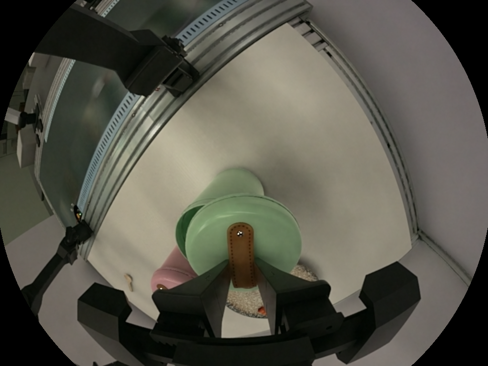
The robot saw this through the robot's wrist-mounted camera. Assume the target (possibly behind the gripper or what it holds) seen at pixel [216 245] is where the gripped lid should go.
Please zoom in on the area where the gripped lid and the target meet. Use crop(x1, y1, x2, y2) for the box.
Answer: crop(130, 70, 400, 340)
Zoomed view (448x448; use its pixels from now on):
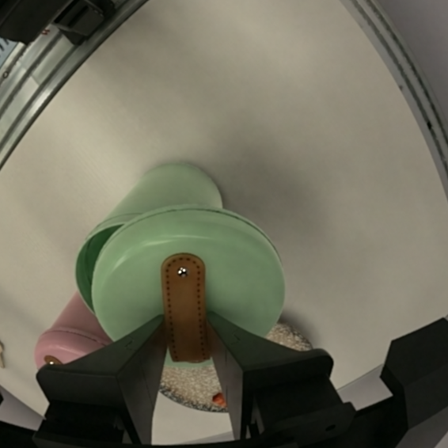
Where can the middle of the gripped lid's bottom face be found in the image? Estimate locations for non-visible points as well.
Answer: (188, 291)
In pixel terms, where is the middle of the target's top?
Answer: (144, 291)
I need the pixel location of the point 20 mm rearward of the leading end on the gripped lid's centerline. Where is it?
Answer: (190, 314)
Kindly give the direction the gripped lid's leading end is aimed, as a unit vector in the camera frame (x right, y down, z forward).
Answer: [-0.03, -0.33, 0.94]
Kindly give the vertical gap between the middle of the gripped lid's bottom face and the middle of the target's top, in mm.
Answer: 13.8
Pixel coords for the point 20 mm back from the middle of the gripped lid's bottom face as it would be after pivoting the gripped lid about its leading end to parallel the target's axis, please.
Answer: (185, 313)
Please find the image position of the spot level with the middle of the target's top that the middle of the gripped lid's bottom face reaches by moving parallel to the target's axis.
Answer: (190, 277)
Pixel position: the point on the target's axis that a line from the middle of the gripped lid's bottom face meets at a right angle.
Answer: (139, 304)
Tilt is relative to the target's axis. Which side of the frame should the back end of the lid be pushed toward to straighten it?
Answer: Left
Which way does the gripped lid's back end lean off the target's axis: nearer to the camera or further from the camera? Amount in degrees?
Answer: 0 degrees
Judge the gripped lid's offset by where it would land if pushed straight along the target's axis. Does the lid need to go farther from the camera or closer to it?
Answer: Farther from the camera, by 21.2 mm.
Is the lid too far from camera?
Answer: No
